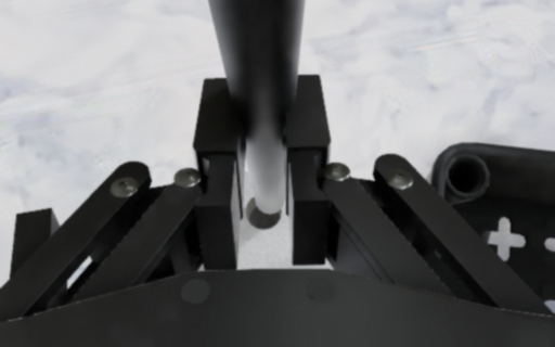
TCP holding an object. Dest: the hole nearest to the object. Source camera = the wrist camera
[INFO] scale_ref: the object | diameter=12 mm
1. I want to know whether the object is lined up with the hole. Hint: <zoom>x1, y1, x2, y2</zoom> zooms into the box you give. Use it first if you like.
<zoom>210, 140, 320, 250</zoom>
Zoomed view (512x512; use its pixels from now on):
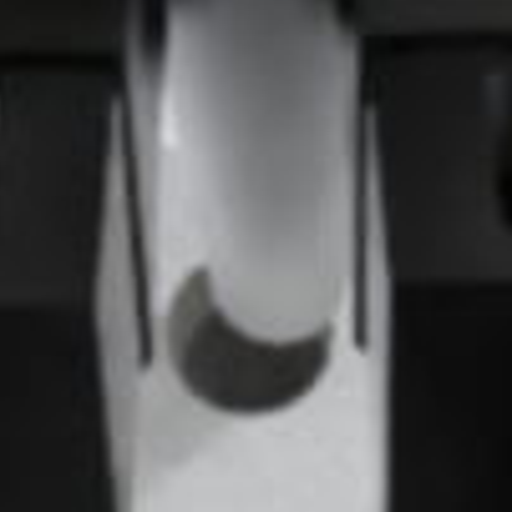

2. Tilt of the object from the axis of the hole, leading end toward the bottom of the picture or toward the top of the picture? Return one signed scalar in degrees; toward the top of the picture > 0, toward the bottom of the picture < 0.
0

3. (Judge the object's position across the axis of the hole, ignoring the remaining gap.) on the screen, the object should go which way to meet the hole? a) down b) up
a

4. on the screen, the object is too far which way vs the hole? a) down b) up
b

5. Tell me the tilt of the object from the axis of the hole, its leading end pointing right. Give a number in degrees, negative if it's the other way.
0
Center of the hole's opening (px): (249, 331)
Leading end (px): (279, 277)
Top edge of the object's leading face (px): (279, 209)
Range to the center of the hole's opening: 25.0 cm
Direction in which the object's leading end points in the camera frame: [0.00, 0.20, 0.98]

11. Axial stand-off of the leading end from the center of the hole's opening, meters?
Unclear when looking along the axis: roughly 0.0000 to 0.0200 m. A look from the side would help.
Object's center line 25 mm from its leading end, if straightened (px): (277, 232)
